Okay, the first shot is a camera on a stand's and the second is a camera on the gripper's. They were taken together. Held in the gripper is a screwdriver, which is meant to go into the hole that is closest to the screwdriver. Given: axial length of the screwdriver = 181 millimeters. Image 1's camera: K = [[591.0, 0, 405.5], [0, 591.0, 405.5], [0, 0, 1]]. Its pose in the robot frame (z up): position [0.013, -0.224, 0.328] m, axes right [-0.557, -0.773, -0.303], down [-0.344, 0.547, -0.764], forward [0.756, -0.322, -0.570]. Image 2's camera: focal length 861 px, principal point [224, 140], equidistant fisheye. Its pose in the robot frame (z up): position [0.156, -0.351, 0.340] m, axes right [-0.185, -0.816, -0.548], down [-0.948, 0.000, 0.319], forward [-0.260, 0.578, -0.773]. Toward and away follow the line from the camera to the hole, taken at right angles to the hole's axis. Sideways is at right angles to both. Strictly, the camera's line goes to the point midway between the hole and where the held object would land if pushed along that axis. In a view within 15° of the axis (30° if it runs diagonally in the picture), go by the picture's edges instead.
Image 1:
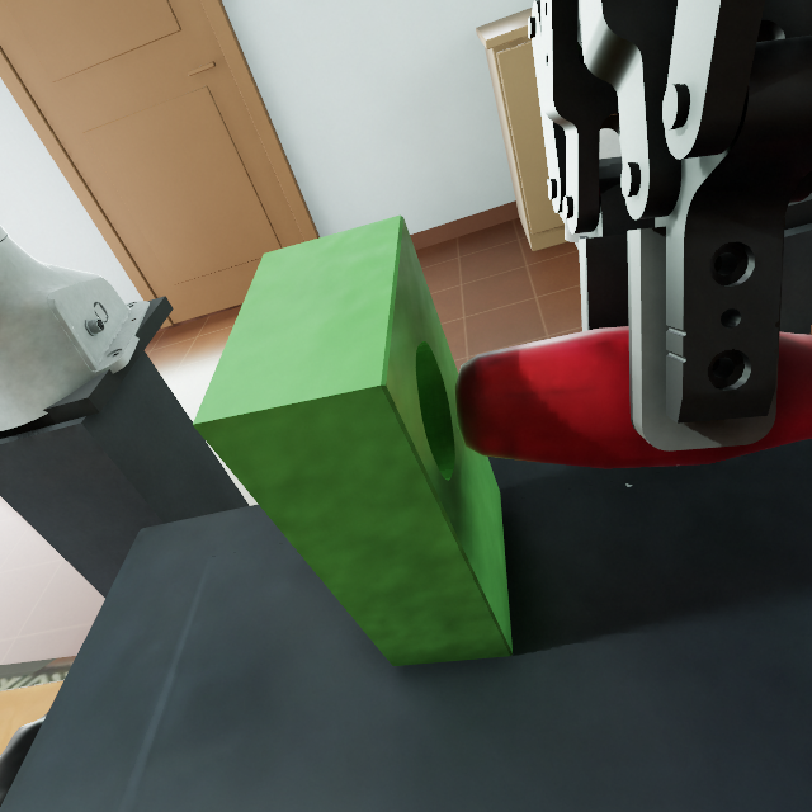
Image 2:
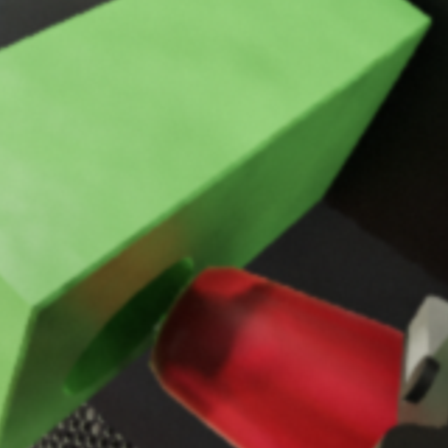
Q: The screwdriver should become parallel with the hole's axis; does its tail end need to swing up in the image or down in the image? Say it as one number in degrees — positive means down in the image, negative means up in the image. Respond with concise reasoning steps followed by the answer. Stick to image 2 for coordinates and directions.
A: Leading end at [170, 311]
30 mm back along its center line: [344, 411]
If it were straight, that would be at [322, 446]
The difference has a component of 41.6 px up in the image
At about 6.81 px/mm, that's 41.6 / 6.81 = 6.1 mm
Its tail end leans asin(6.1 / 30) = 12° that way, so its leading end points down in the image
So: 12
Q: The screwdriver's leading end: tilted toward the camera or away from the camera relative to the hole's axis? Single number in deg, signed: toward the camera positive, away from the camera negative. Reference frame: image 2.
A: 5
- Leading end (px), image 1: [456, 406]
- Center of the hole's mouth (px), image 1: [436, 409]
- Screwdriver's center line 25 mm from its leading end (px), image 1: [577, 399]
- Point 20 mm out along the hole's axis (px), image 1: [537, 390]
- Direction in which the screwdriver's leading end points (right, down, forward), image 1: [-1.00, 0.06, 0.07]
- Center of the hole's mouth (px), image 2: [130, 328]
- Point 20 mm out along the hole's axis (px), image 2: [228, 418]
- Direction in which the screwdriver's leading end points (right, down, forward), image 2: [-0.86, -0.49, 0.13]
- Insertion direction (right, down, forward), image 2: [-0.74, -0.62, 0.27]
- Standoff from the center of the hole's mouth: 2.9 mm
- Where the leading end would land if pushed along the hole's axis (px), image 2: [156, 298]
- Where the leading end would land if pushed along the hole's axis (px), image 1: [442, 408]
